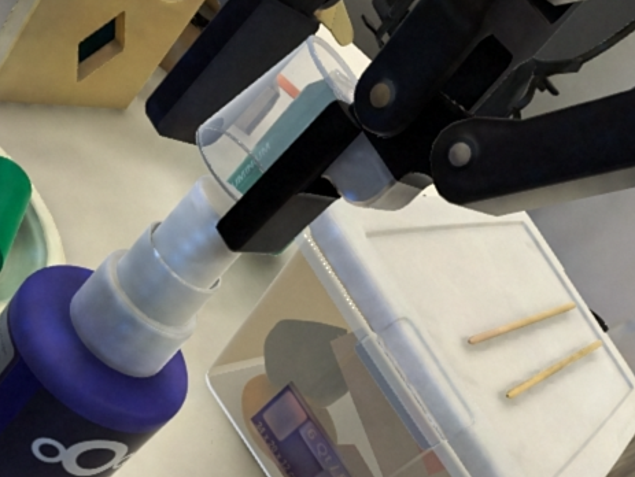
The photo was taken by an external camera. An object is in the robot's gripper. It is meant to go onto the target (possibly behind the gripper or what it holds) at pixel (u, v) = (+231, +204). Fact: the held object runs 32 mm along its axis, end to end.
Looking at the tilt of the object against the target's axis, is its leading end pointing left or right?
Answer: left

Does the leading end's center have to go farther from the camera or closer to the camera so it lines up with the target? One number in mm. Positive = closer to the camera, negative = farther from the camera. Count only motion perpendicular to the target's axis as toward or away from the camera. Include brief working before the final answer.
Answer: Leading end at (239, 174), target at (231, 204)
Gap along the axis ≈ 3.5 mm
Pushed straight on, it lands at (230, 185)
Its miss has a component of 12.3 px farther from the camera
Scale that way ≈ 1.82 px/mm
Offset = 12.3 / 1.82 = 6.8 mm
Final answer: 6.8
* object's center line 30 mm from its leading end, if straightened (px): (329, 71)
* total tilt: 4°
